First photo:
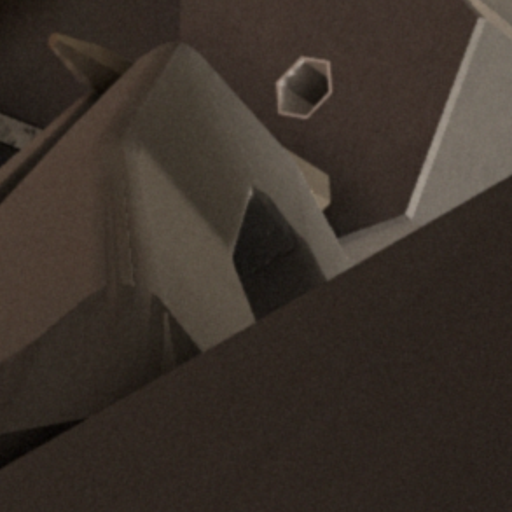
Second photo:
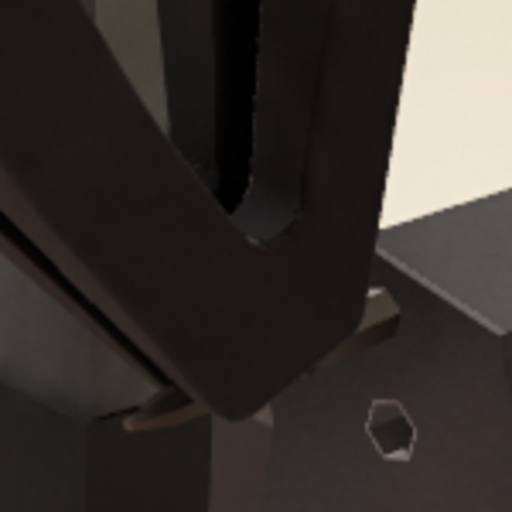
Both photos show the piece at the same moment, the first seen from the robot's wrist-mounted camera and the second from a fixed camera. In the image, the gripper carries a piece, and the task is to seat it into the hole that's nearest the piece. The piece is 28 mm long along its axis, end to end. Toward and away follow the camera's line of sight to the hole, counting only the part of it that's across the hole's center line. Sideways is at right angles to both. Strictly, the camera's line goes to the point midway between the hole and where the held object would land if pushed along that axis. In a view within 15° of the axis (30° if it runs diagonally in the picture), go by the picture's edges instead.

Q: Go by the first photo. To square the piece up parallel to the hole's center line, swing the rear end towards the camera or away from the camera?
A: Towards
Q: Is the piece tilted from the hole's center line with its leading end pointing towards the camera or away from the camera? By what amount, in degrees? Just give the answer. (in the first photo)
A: Towards, 4°
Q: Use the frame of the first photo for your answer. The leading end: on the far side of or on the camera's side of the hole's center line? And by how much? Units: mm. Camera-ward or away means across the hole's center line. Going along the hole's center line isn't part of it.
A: Camera's side, 9 mm
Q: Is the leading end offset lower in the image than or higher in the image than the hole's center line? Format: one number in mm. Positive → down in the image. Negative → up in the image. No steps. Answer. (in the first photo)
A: 7
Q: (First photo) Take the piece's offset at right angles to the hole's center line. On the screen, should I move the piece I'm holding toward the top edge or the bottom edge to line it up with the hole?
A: top
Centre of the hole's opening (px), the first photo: (303, 87)
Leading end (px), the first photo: (308, 197)
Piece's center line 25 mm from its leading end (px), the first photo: (83, 58)
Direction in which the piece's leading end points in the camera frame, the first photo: [0.60, 0.42, 0.68]
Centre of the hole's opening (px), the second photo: (391, 429)
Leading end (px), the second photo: (381, 312)
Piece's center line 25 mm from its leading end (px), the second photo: (157, 413)
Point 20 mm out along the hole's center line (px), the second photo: (214, 498)
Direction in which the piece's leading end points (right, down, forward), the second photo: [0.56, -0.30, 0.77]
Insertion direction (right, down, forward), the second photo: [0.58, -0.24, 0.78]
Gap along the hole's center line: 3 mm
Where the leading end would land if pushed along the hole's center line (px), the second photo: (407, 303)
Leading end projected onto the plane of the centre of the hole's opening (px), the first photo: (331, 211)
